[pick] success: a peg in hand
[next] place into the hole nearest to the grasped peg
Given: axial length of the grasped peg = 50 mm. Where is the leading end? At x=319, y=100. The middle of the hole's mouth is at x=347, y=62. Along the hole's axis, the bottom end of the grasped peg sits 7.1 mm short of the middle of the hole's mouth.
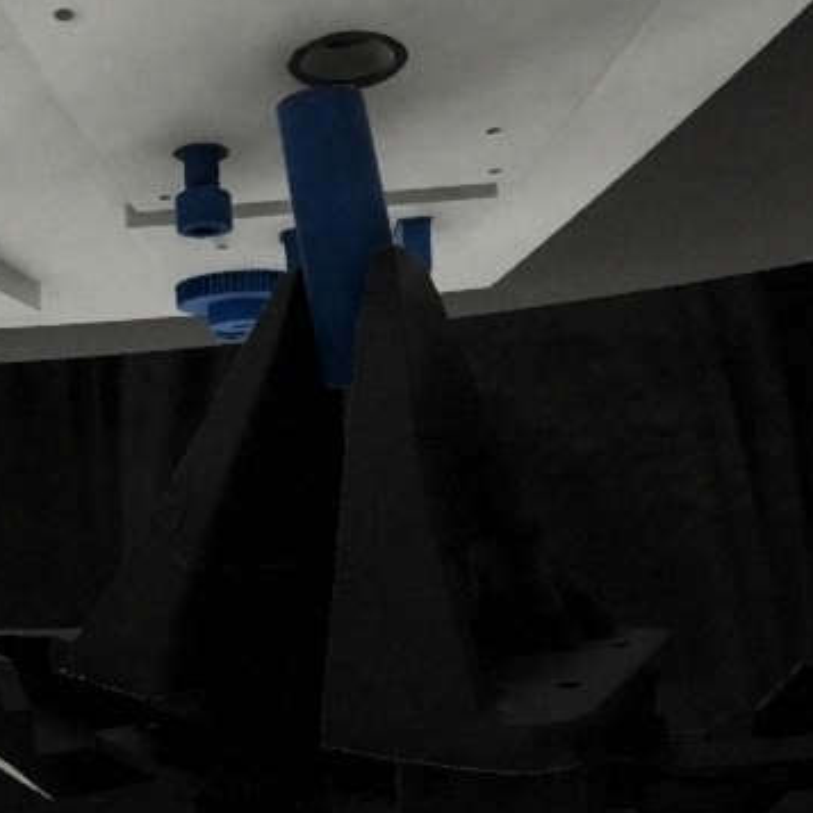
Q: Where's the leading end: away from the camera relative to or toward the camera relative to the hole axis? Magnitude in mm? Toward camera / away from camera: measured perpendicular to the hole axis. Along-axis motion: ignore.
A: 0 mm
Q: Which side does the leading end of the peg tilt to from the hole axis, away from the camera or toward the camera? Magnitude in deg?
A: toward, 6°
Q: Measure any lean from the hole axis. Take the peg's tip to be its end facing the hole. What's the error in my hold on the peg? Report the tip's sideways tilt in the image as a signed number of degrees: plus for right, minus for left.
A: -4°
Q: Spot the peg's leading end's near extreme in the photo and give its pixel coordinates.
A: x=317, y=84
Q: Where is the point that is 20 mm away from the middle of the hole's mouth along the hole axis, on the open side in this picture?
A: x=359, y=164
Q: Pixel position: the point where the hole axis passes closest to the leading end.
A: x=351, y=96
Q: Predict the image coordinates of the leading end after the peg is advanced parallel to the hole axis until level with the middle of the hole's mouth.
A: x=316, y=66
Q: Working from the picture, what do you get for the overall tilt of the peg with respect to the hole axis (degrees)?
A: 8°
